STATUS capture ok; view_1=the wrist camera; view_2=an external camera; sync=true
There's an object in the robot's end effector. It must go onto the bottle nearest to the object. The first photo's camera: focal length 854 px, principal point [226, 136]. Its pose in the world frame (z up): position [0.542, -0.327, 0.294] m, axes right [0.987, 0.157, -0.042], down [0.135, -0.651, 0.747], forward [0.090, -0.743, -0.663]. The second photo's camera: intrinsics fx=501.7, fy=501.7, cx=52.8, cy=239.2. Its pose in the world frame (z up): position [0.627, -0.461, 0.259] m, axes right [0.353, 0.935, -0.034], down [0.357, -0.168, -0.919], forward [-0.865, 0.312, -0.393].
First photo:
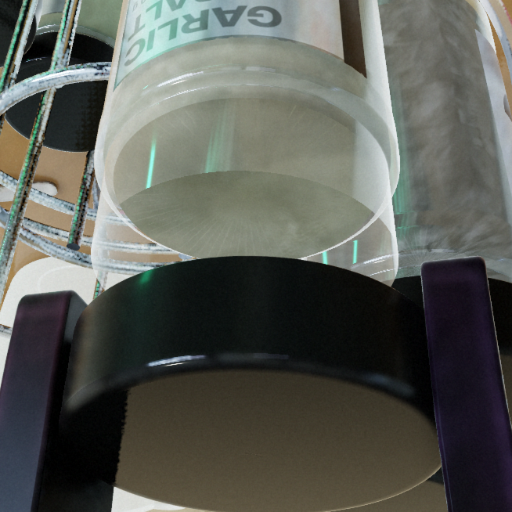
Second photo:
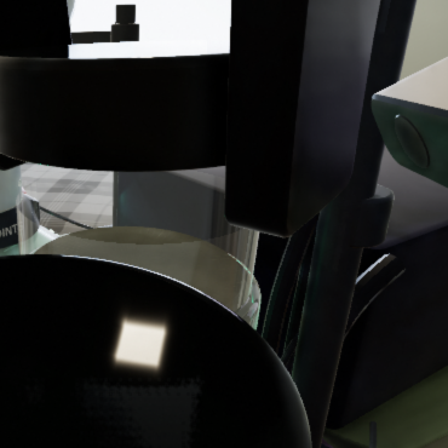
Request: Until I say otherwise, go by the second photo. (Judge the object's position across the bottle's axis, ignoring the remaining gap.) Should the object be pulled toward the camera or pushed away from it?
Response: pushed
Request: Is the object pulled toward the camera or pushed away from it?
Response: pulled
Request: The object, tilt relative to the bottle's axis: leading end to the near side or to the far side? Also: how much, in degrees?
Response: 0°
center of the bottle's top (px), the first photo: [245, 192]
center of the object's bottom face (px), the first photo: [255, 354]
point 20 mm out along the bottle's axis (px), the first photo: [240, 317]
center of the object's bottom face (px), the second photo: [133, 132]
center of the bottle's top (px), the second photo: [131, 264]
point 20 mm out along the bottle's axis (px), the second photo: [135, 153]
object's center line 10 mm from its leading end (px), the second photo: [135, 64]
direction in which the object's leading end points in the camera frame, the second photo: [0.04, 0.92, 0.40]
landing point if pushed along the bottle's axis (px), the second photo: [129, 271]
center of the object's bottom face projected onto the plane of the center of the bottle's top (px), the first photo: [258, 201]
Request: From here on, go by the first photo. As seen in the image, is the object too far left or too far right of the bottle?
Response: Too far right
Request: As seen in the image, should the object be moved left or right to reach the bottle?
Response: Left
